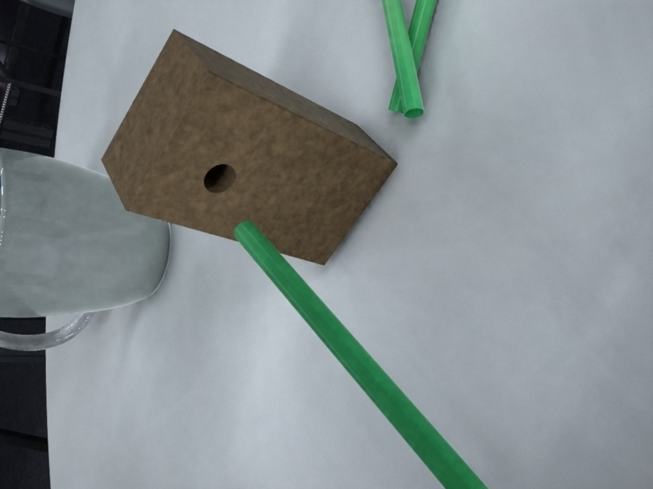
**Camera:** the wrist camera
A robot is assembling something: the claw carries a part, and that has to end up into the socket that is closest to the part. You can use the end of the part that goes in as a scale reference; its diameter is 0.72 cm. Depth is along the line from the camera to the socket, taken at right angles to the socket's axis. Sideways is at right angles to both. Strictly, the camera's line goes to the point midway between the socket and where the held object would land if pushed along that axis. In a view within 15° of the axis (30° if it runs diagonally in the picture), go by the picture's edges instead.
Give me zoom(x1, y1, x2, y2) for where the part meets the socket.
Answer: zoom(160, 130, 360, 330)
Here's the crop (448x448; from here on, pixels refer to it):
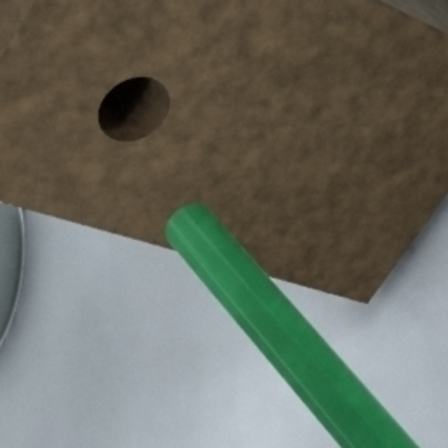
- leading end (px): [188, 225]
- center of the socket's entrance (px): [134, 109]
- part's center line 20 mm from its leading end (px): [260, 308]
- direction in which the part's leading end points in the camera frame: [-0.55, -0.56, 0.62]
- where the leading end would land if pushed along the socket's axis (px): [130, 139]

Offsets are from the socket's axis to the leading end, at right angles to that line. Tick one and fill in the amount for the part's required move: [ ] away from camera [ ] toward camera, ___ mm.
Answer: Toward camera, 4.3 mm

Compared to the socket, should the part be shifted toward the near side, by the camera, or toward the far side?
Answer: Toward the near side, 4.3 mm.

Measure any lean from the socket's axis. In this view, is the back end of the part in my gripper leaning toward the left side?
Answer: No

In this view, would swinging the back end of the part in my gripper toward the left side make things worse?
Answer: No
